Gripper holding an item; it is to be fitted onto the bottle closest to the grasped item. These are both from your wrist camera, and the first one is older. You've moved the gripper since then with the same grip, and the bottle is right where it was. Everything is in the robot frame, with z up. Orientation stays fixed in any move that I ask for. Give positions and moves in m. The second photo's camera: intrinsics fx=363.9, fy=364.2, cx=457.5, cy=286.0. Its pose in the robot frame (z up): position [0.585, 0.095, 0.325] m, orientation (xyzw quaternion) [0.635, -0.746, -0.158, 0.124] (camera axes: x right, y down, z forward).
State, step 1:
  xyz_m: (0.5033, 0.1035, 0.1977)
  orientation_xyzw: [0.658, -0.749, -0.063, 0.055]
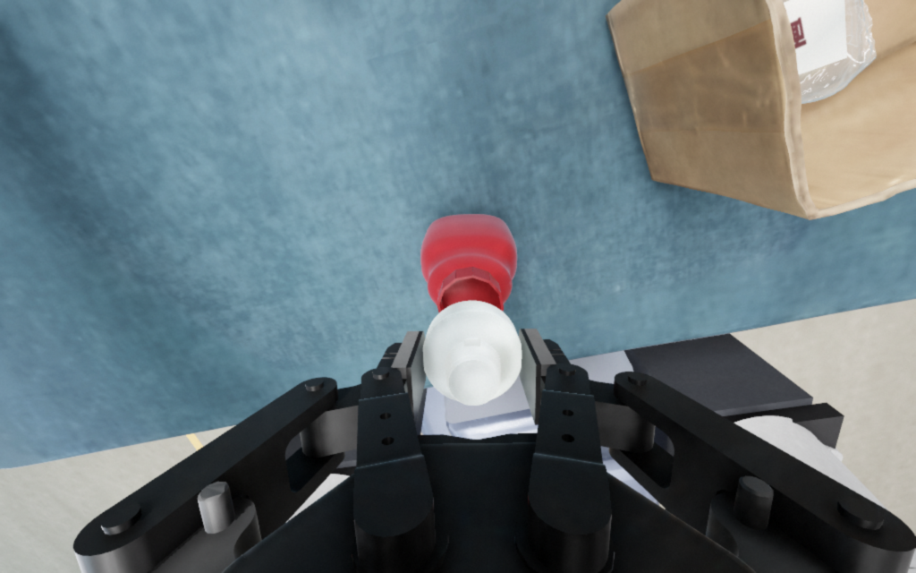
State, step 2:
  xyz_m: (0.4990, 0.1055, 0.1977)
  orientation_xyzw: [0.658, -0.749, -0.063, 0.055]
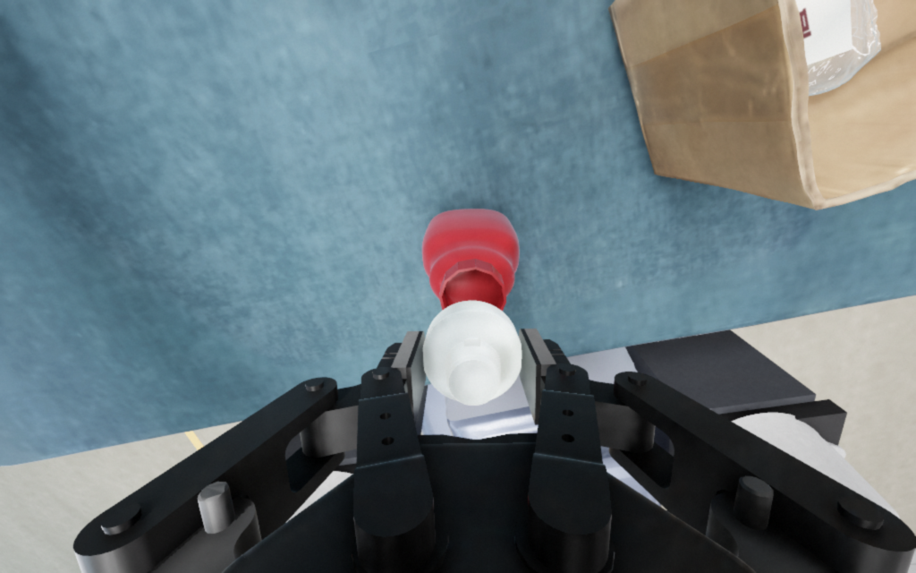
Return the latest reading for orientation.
[0.658, -0.749, -0.063, 0.055]
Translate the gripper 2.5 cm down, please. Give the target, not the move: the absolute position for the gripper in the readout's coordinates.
(0.4990, 0.1055, 0.1727)
